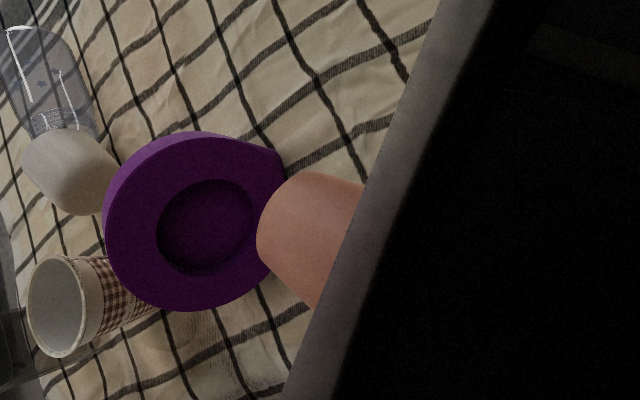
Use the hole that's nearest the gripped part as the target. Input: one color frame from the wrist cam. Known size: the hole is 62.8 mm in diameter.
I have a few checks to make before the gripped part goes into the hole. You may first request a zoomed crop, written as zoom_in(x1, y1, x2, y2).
zoom_in(110, 0, 440, 330)
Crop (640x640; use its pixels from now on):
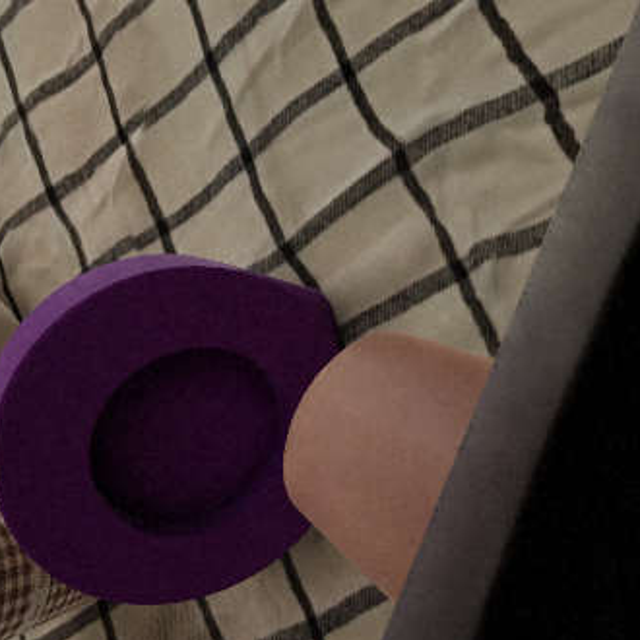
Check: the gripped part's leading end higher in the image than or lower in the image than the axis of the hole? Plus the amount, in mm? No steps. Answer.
12.9 mm higher
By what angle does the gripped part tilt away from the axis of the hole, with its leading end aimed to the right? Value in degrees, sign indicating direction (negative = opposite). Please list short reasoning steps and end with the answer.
Leading end at [361, 425]
30 mm back along its center line: [441, 471]
If it were straight, that would be at [421, 463]
The difference has a component of 24.3 px to the right
At about 3.34 px/mm, that's 24.3 / 3.34 = 7.3 mm
Its tail end leans asin(7.3 / 30) = 14° that way, so its leading end points to the left
Final answer: -14
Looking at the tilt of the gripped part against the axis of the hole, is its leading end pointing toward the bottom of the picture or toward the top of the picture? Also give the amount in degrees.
9° up
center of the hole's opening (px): [198, 445]
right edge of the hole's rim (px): [291, 423]
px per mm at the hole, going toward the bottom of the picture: 3.0
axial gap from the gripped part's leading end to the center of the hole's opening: 41.0 mm
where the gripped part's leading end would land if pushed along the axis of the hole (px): [299, 385]
